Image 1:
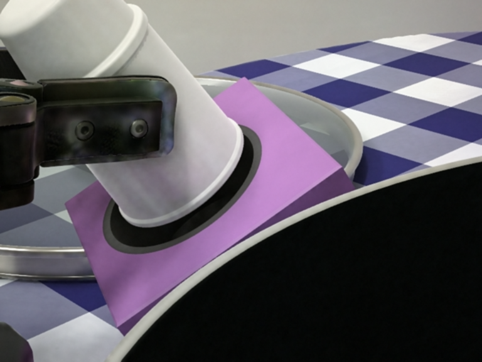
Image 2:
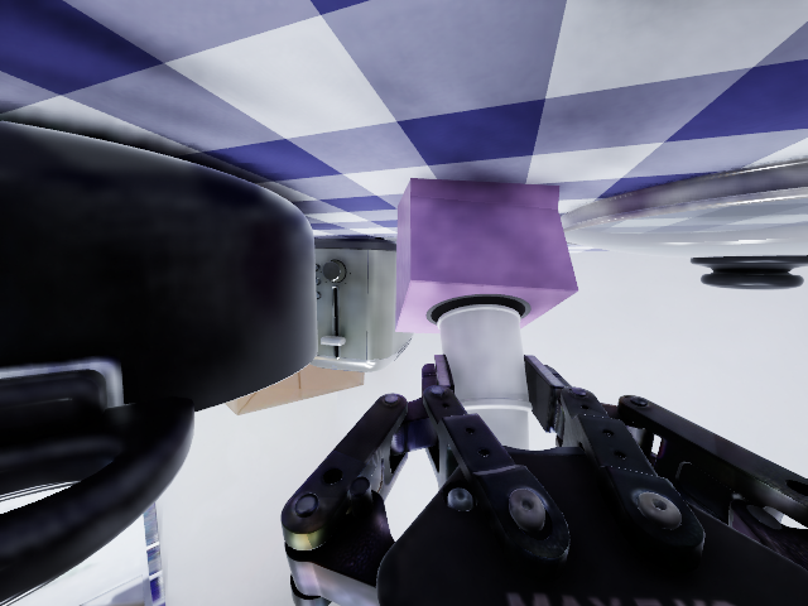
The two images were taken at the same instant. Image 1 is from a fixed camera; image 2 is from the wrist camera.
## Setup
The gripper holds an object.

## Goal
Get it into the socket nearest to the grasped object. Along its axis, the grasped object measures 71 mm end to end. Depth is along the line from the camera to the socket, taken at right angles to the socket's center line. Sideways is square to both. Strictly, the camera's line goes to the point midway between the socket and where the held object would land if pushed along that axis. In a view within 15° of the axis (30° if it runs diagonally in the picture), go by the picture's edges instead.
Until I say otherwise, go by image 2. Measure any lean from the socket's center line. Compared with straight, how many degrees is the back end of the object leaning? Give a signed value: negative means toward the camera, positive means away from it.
-3°

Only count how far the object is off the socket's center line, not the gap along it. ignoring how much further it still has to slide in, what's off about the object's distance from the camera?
it's too far

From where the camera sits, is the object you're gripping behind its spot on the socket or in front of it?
Behind

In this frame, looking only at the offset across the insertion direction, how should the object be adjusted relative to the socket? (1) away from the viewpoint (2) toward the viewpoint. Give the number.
2
